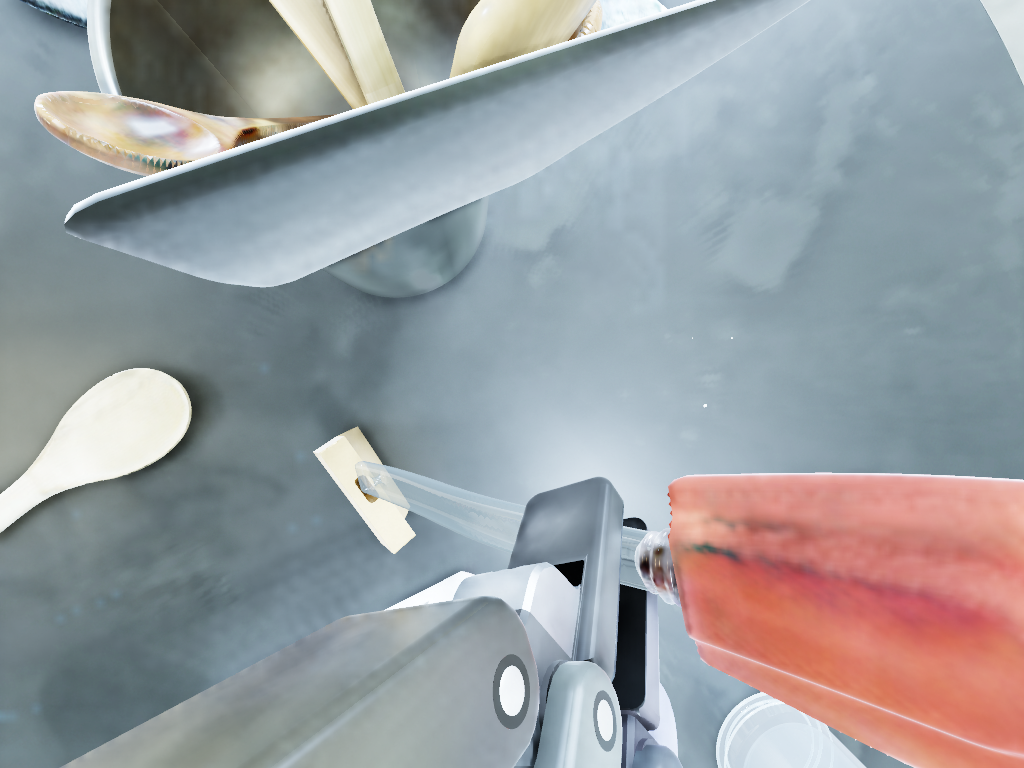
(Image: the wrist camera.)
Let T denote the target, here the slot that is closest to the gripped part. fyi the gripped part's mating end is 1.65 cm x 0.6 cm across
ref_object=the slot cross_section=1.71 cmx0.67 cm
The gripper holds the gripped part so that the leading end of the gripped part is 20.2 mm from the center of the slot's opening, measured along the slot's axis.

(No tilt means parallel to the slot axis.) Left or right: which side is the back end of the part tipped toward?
Right
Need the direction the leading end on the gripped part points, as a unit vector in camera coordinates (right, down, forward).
[-0.62, 0.08, 0.78]
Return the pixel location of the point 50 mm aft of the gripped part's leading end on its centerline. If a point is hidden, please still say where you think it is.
(403, 486)
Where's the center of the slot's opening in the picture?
(367, 488)
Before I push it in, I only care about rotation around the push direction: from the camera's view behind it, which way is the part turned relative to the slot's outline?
Clockwise
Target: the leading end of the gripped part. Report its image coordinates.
(362, 476)
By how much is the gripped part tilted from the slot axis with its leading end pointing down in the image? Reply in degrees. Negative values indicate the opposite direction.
-1.3
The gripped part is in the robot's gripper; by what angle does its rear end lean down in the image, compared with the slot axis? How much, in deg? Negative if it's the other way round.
1.3
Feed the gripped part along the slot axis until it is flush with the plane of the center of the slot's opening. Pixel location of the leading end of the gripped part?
(354, 473)
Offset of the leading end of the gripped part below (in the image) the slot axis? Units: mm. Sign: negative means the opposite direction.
-8.8
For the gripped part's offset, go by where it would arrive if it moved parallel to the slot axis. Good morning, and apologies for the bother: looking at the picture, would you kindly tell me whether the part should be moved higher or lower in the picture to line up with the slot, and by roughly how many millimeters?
Lower, by 8.8 mm
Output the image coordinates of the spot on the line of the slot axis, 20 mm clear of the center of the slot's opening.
(375, 492)
